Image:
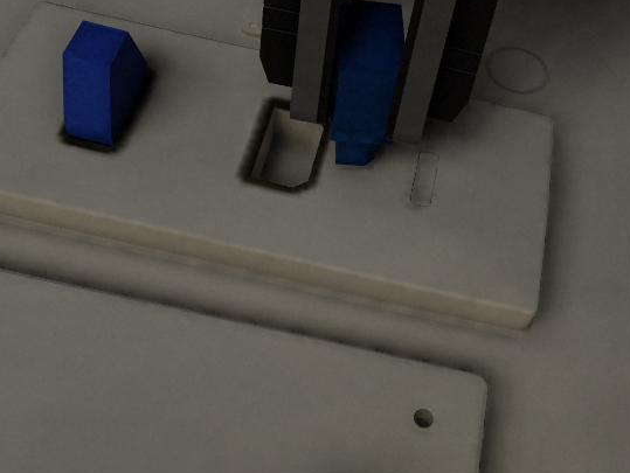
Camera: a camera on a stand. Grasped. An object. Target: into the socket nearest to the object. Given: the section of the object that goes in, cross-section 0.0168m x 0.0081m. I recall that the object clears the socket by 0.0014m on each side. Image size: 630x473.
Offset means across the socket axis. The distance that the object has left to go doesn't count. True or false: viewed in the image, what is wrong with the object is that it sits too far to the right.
True
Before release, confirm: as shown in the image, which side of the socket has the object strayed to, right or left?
Right
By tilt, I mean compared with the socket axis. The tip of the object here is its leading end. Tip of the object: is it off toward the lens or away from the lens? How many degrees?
Toward the lens, 5°
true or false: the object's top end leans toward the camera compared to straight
false
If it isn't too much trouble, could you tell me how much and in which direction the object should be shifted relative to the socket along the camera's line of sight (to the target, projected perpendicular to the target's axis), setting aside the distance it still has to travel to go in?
3.1 mm toward the camera
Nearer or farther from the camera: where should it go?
nearer
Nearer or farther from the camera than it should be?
farther
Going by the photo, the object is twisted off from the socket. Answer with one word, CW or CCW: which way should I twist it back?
CW
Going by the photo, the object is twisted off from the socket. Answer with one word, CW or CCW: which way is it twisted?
CCW
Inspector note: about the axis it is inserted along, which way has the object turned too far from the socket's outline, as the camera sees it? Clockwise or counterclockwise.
counterclockwise
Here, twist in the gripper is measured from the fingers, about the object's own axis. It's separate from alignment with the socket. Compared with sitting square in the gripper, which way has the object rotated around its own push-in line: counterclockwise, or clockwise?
It has rotated counterclockwise, by 11 degrees.
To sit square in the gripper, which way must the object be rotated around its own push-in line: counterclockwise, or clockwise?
It must be rotated clockwise, by 11 degrees.
